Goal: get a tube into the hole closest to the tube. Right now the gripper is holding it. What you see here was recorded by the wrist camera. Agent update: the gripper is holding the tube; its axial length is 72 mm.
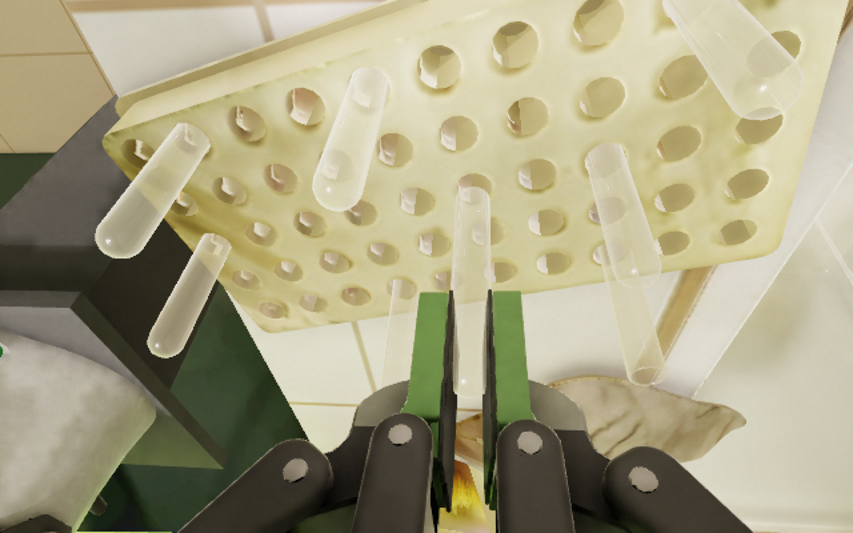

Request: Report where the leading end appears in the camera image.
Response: (472, 199)

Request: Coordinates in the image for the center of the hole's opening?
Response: (474, 188)

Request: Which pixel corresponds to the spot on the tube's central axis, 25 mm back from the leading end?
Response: (471, 252)

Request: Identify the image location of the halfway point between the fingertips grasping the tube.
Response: (470, 324)

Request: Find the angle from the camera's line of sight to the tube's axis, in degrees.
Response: 40

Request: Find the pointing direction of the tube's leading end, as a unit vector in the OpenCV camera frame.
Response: [0.07, -0.74, 0.67]

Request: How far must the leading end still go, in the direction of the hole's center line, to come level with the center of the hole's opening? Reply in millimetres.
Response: 3.4 mm

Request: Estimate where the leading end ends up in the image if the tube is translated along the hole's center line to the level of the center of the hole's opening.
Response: (472, 192)

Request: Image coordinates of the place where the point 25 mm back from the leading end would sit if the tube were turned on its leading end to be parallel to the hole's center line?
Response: (471, 252)

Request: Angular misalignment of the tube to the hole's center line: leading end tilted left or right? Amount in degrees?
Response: 0°

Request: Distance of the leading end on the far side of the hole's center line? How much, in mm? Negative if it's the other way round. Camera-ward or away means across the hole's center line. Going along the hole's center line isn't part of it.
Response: 1.9

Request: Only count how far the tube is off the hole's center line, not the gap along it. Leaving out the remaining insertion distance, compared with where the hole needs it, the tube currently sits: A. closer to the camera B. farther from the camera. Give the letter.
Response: B

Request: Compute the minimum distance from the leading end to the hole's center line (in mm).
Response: 2.0
